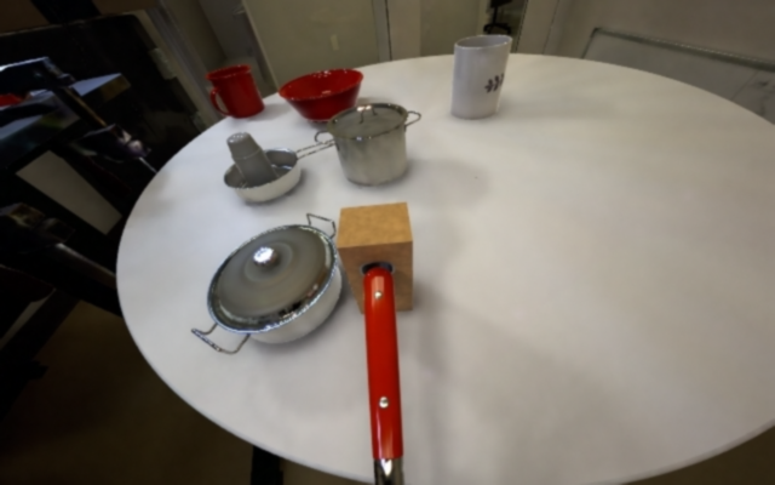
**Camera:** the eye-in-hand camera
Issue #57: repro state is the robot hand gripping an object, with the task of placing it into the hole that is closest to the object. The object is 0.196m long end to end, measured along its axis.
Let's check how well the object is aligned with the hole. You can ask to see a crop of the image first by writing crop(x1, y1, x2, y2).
crop(310, 210, 490, 390)
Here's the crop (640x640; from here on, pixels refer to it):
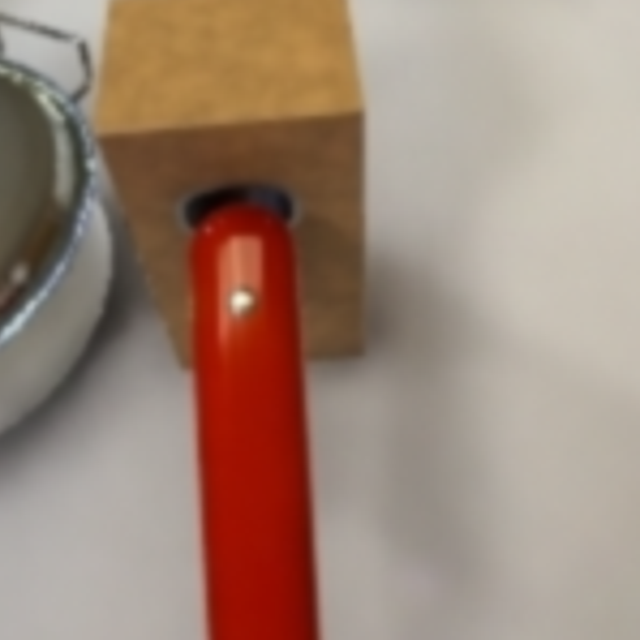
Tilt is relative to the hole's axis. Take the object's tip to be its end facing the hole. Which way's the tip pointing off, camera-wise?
Toward the camera.
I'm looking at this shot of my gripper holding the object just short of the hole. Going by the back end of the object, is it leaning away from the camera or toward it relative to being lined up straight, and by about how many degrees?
Away from the camera, 14°
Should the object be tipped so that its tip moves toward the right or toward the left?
Its tip should move toward the right.
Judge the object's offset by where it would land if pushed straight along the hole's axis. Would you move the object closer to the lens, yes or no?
No
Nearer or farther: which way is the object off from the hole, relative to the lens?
Nearer
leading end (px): (240, 206)
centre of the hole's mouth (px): (238, 212)
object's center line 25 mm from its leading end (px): (249, 354)
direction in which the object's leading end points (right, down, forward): [-0.07, -0.88, 0.46]
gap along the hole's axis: 1 mm
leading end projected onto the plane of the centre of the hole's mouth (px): (240, 199)
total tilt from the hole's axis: 14°
